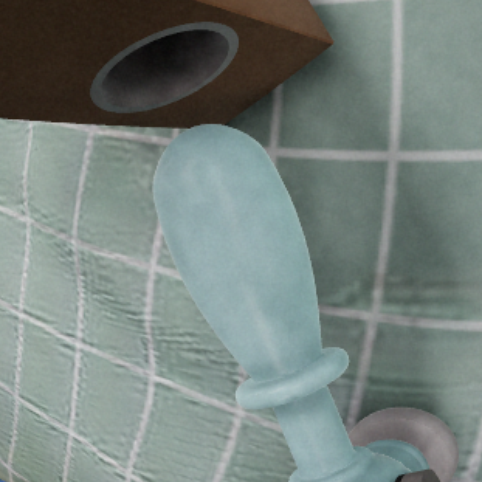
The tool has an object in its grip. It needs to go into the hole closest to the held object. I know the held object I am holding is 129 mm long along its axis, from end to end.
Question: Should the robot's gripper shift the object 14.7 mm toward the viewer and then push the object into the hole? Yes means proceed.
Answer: Yes. It's already straight, so go ahead.
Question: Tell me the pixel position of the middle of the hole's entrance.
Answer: (166, 72)
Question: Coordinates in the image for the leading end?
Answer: (191, 130)
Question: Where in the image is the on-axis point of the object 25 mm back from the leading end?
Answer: (228, 221)
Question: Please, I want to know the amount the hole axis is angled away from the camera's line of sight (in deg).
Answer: 64
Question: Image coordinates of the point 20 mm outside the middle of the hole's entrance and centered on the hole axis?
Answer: (197, 147)
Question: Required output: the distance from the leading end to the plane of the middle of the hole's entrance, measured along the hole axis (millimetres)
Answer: 10.9
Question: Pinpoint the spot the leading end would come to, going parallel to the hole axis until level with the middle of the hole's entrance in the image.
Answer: (176, 94)
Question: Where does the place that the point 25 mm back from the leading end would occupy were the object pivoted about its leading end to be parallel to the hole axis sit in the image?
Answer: (229, 220)
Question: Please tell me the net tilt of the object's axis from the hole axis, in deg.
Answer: 1
